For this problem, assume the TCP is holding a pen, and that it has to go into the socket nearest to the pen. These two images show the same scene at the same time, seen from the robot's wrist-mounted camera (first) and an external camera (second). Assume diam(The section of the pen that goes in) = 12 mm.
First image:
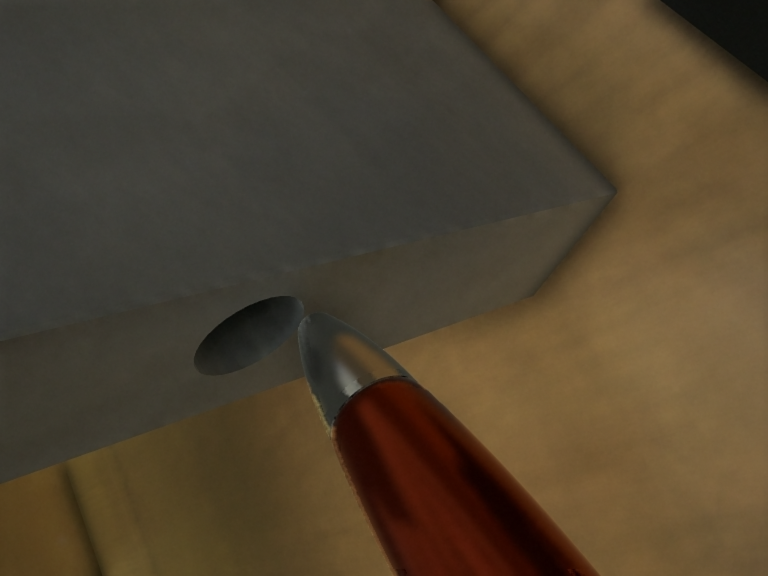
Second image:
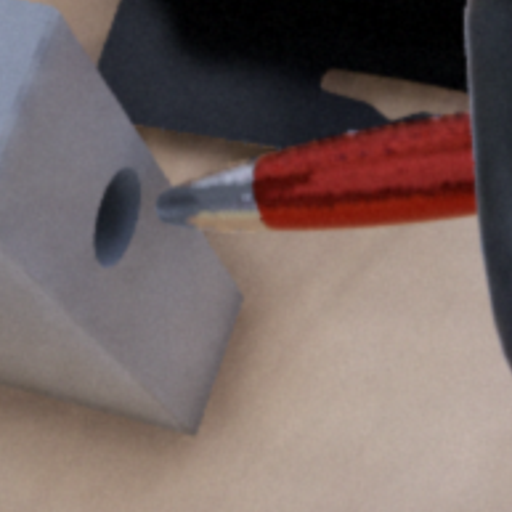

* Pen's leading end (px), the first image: (313, 324)
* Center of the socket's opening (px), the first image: (250, 336)
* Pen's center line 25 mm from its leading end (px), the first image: (434, 495)
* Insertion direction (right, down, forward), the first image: [-0.55, -0.74, 0.39]
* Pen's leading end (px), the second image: (160, 208)
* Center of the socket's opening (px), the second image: (118, 217)
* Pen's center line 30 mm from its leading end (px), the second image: (379, 176)
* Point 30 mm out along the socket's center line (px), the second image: (343, 273)
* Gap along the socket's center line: 0.0030 m
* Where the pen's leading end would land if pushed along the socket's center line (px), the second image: (139, 203)
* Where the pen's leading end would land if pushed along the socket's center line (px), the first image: (298, 303)
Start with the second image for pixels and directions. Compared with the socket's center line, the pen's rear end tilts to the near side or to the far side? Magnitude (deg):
Near side, 7°
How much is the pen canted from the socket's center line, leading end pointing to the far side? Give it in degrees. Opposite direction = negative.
7
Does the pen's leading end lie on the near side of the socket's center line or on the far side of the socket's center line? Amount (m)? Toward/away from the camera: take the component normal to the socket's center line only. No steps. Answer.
Far side, 0.0058 m
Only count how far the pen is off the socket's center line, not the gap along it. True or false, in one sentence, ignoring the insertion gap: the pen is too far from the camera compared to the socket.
True, it is too far from the camera.
